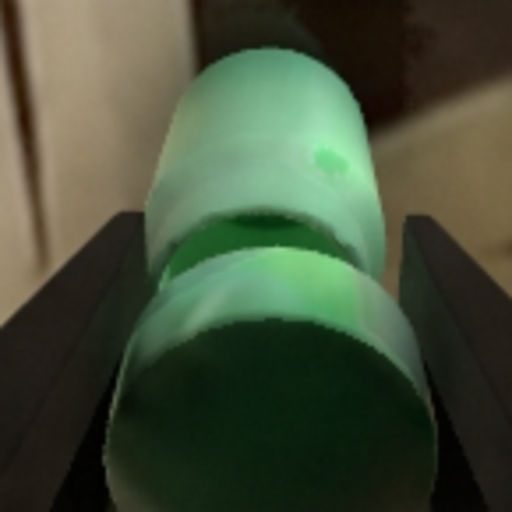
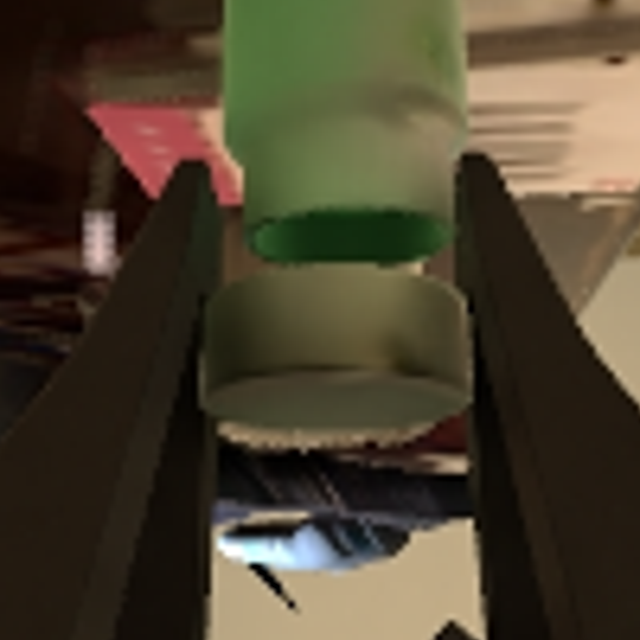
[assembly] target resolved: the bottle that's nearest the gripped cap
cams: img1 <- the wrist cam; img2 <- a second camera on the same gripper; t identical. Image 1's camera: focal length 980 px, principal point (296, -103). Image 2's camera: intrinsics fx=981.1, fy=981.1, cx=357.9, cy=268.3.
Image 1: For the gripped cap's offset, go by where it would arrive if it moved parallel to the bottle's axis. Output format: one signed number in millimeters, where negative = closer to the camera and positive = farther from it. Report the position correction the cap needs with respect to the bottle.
-1
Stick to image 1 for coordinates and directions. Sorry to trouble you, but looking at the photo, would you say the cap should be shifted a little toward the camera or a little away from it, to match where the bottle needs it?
toward
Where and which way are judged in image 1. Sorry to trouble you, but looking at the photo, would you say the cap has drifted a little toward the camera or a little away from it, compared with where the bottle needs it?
away
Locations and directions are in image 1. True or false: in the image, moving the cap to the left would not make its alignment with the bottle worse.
True
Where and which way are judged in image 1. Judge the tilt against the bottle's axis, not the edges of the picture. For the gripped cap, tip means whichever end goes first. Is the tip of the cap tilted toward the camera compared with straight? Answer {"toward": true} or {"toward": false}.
{"toward": true}
